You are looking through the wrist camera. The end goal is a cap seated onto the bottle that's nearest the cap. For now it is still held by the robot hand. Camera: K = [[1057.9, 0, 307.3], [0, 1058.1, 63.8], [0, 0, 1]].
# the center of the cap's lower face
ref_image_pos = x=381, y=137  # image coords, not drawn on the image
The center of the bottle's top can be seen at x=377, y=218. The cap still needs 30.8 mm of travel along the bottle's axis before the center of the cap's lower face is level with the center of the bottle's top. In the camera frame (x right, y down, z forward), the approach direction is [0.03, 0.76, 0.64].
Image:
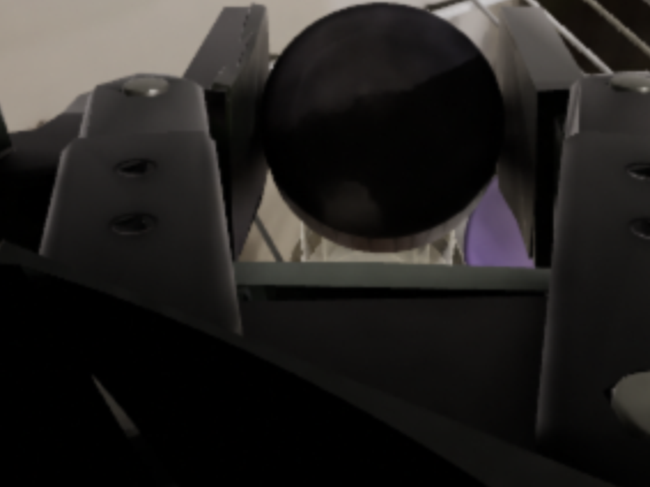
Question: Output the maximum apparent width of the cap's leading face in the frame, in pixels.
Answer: 232 px
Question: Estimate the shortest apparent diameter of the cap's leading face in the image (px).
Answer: 223 px
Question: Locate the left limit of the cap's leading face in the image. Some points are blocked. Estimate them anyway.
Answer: x=266, y=134
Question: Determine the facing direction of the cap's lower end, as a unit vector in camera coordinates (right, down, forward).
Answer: [0.06, 0.32, 0.95]
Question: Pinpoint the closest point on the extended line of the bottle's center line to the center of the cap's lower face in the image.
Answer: x=381, y=71
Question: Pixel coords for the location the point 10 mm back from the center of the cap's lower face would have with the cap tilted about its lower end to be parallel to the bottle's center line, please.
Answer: x=382, y=79
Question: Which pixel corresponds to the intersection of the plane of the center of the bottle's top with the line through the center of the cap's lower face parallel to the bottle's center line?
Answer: x=377, y=285
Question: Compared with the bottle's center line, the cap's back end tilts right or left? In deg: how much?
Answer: 0 degrees
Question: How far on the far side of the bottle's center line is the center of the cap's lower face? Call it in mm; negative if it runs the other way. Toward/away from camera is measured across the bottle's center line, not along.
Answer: -13.3
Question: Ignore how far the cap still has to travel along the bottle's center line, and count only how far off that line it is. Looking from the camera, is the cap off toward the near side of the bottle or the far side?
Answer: Near side
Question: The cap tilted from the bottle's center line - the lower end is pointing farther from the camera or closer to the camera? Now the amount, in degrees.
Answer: farther, 31 degrees
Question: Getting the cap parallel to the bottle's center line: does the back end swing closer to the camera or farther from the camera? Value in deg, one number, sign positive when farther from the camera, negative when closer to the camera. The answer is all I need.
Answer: 31
